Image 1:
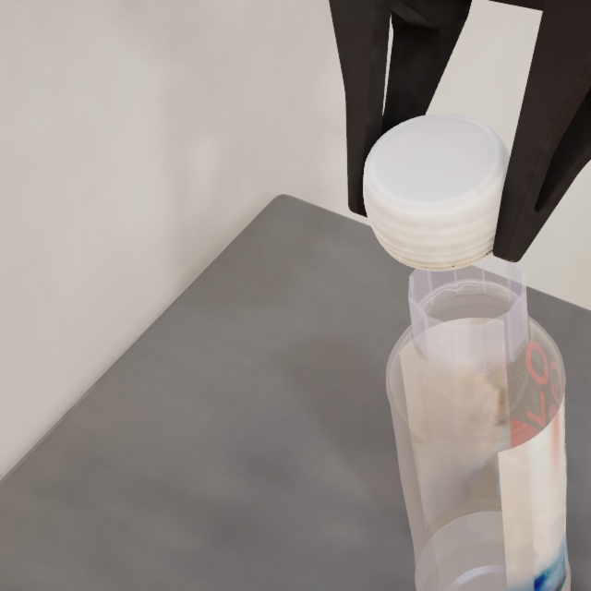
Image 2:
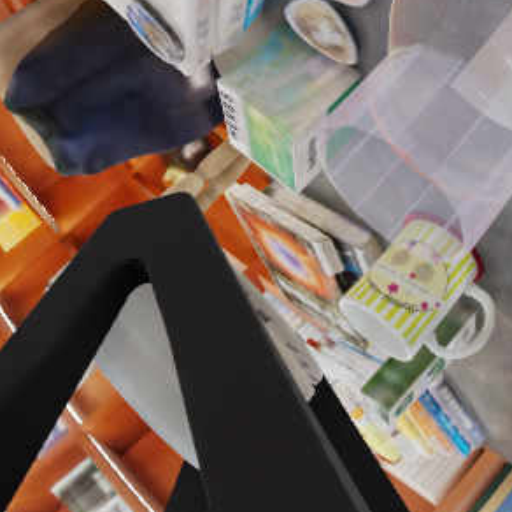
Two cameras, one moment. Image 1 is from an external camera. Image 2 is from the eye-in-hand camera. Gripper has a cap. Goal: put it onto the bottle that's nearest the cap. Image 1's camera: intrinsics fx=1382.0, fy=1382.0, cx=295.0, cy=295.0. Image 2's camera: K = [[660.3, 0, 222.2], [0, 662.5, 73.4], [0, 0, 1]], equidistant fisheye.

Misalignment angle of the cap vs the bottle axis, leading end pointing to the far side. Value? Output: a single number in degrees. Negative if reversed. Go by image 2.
-1
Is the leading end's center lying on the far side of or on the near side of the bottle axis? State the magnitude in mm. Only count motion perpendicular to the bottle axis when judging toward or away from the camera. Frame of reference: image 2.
2 mm to the far side
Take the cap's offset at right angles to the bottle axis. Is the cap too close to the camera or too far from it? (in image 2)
Too far
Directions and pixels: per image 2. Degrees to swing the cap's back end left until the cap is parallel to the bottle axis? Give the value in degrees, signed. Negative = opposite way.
-3
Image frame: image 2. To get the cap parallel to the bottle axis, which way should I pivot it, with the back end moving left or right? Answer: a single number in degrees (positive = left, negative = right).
-3
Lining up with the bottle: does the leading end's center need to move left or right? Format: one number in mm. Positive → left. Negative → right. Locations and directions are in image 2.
-6
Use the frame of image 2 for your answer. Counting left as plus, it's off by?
6 mm
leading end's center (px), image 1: x=444, y=221
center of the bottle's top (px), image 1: x=466, y=284
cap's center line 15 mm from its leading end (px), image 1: x=438, y=183
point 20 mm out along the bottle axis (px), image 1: x=462, y=237
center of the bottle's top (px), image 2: x=389, y=195
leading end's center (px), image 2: x=244, y=298
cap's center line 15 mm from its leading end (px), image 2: x=177, y=357
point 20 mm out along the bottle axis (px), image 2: x=316, y=275
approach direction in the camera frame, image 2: [0.70, -0.61, 0.36]
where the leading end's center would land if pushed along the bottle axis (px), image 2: x=361, y=177
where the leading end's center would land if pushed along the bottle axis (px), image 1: x=451, y=296
